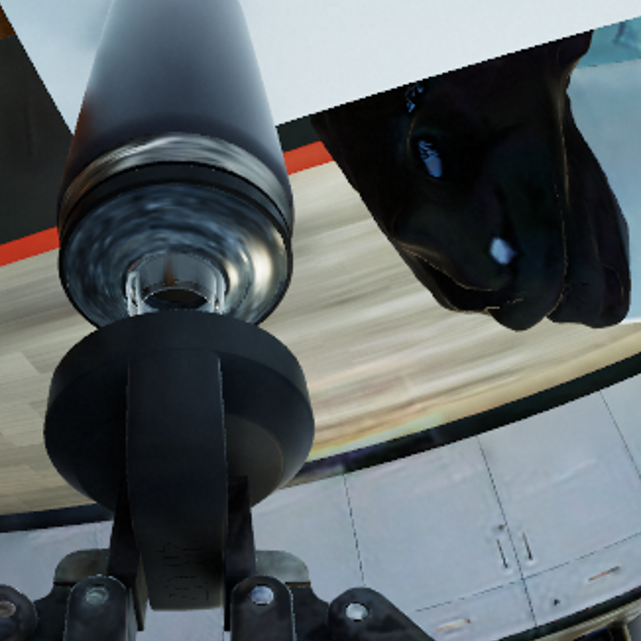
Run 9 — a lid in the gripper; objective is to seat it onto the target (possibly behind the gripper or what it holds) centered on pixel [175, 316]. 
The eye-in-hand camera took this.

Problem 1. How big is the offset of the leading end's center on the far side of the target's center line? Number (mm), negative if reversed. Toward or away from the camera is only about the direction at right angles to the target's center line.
13.3

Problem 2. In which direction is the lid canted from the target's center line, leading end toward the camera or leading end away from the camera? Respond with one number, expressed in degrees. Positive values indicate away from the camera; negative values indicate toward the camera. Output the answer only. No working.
7

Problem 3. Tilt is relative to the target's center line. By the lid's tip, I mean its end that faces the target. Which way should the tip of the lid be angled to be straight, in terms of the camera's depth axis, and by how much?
Toward the camera, 7°
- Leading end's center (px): (178, 407)
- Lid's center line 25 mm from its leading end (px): (180, 476)
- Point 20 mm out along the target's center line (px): (175, 369)

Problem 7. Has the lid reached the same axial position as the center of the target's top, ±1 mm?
No
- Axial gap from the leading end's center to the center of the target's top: 24.0 mm
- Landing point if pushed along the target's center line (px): (178, 344)
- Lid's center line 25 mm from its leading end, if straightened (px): (179, 482)
